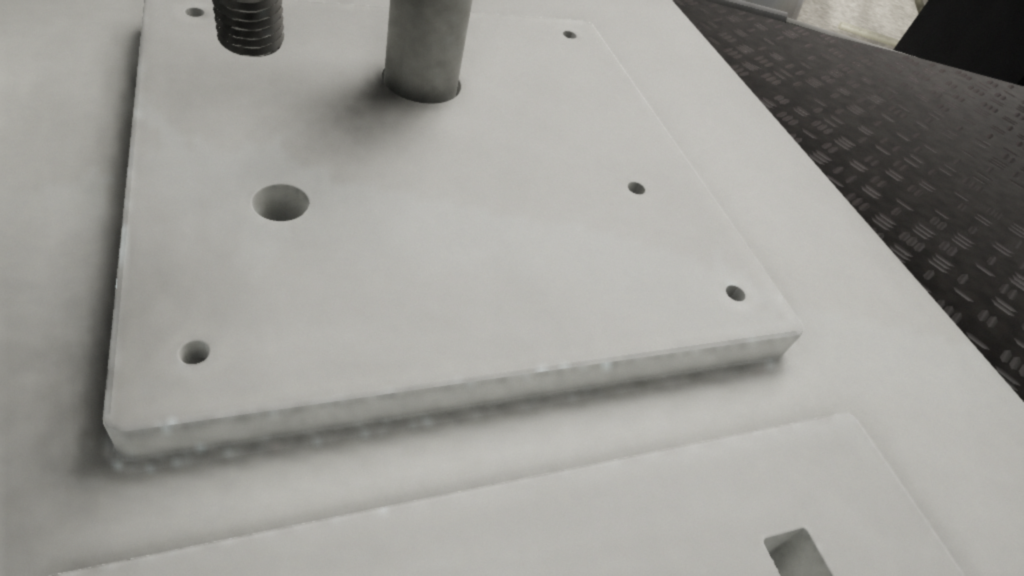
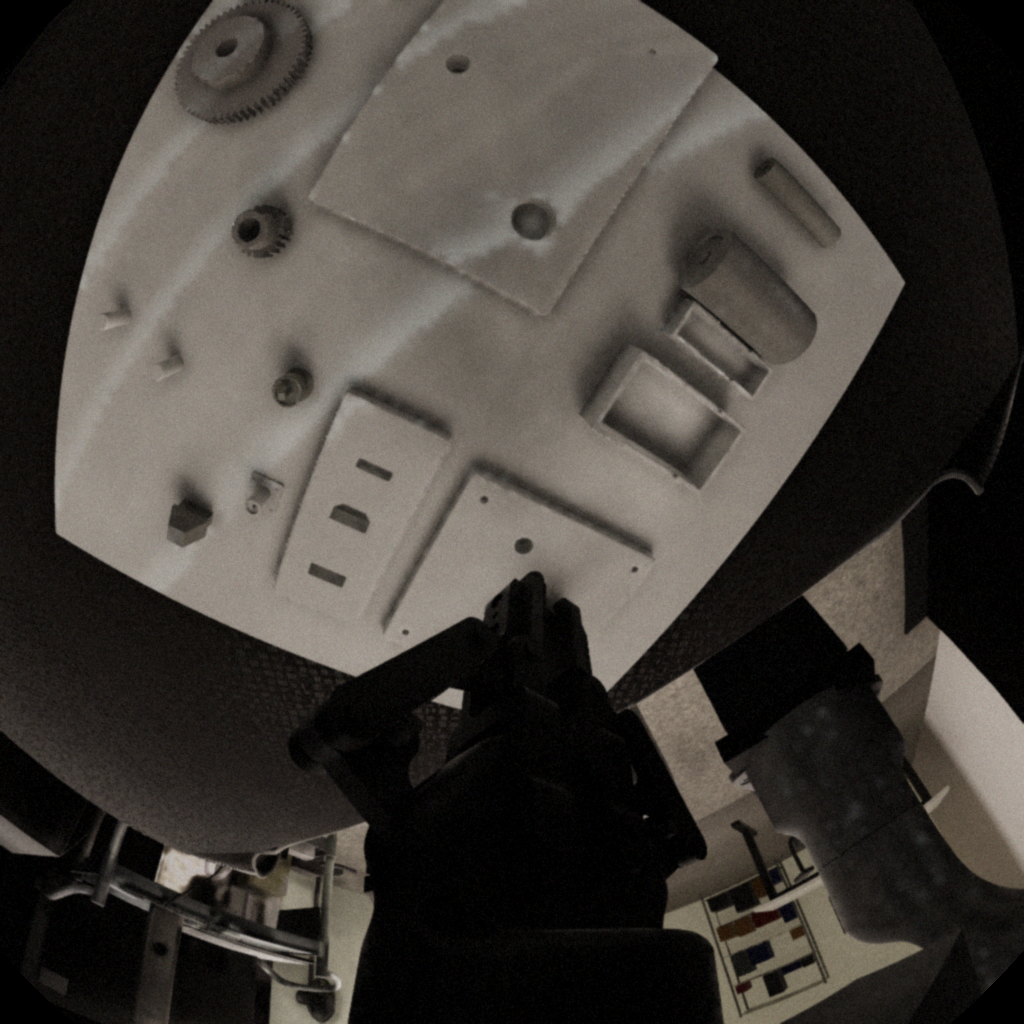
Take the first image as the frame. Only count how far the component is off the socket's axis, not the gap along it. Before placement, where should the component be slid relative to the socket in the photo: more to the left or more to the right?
It should be slid more to the right.
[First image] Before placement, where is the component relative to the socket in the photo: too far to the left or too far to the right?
It's too far to the left.
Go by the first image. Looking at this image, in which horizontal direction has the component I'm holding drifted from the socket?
To the left.
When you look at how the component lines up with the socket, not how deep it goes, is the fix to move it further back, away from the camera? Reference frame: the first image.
Yes
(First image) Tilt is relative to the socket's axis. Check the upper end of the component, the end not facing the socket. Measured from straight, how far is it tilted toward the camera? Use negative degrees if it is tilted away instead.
7°
